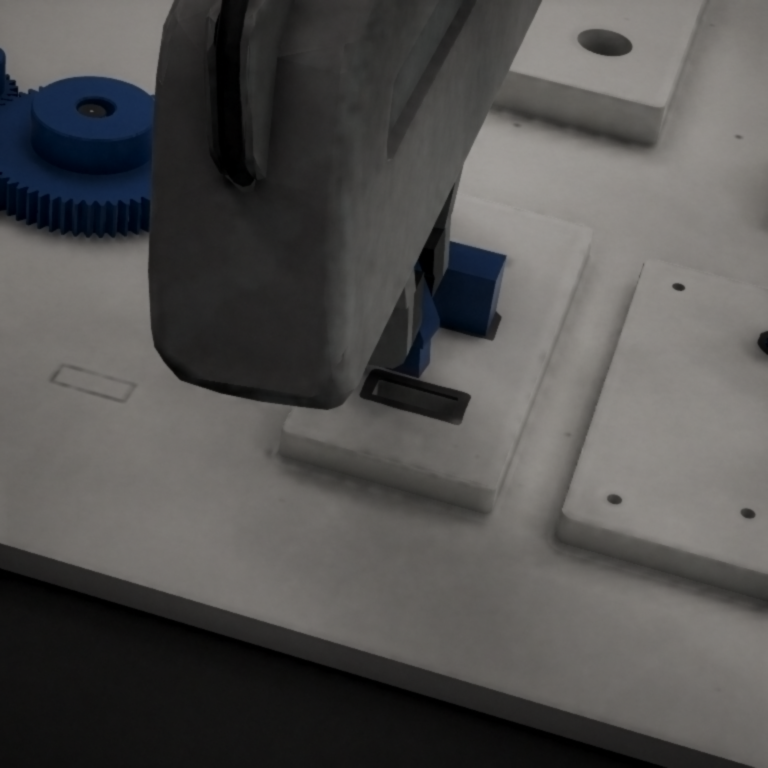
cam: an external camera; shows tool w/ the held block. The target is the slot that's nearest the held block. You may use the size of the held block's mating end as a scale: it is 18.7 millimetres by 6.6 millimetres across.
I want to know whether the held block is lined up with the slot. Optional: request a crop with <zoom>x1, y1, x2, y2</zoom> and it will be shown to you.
<zoom>240, 210, 500, 470</zoom>
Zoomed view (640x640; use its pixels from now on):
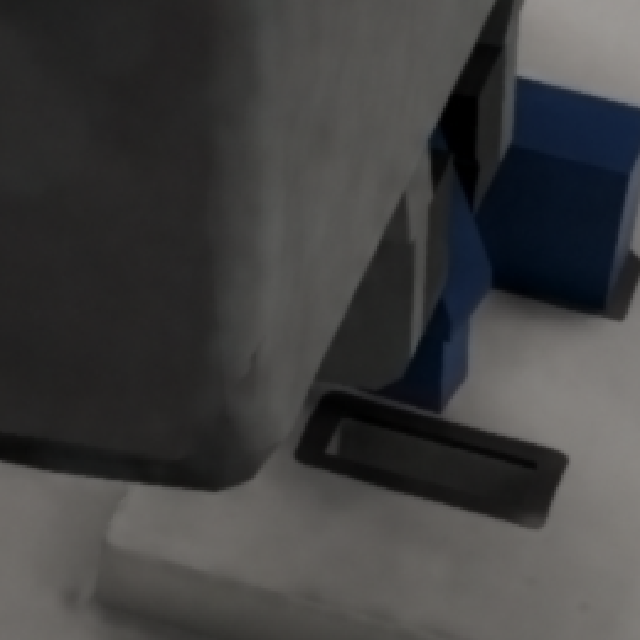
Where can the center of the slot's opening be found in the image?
(431, 457)
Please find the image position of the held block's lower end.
(363, 368)
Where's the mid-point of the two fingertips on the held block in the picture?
(368, 274)
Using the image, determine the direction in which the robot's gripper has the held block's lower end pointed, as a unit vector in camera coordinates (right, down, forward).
[-0.03, 0.79, 0.61]
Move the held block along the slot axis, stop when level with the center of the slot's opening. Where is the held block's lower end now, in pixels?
(358, 402)
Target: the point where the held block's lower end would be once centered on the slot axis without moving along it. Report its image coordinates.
(436, 423)
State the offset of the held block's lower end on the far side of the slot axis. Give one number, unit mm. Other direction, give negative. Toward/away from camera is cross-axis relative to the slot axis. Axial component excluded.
6.6
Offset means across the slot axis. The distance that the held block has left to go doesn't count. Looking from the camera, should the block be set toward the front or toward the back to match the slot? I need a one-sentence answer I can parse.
It should be set toward the front.
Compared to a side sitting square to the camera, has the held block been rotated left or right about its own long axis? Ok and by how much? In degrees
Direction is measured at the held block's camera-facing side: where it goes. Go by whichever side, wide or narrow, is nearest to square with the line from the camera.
Left, 23°
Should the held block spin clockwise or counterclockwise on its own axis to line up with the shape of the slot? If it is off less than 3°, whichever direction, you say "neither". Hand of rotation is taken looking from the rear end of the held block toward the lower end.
Counterclockwise
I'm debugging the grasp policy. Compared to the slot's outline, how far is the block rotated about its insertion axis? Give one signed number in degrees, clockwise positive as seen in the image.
8°
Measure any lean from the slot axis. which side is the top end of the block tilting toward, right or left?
left
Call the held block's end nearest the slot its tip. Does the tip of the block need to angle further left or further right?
Further left
